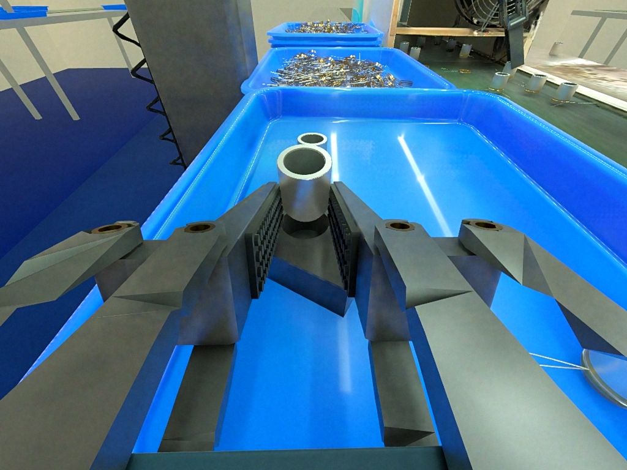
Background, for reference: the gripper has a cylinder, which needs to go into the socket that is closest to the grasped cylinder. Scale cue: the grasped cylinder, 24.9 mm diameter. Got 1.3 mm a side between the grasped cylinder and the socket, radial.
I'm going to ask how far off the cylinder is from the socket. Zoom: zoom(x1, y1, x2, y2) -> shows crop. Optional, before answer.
zoom(250, 120, 410, 280)
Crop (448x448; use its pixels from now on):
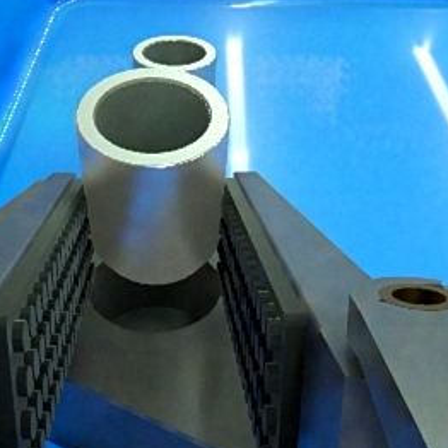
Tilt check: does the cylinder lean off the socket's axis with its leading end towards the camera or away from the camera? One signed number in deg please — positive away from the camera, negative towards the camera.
11
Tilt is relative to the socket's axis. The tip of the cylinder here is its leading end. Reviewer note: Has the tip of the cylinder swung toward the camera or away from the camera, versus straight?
The tip has swung 11° away from the camera.
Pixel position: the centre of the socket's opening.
[154, 285]
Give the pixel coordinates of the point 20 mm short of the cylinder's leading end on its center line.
[153, 165]
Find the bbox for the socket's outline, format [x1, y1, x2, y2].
[87, 244, 221, 332]
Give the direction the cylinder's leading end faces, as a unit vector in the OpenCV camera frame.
[-0.01, 0.58, 0.81]
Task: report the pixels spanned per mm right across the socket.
4.9
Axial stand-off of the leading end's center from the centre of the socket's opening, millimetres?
10.4 mm
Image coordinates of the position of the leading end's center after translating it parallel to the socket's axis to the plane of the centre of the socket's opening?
[156, 283]
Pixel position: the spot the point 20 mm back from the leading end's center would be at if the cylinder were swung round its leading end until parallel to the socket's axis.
[153, 152]
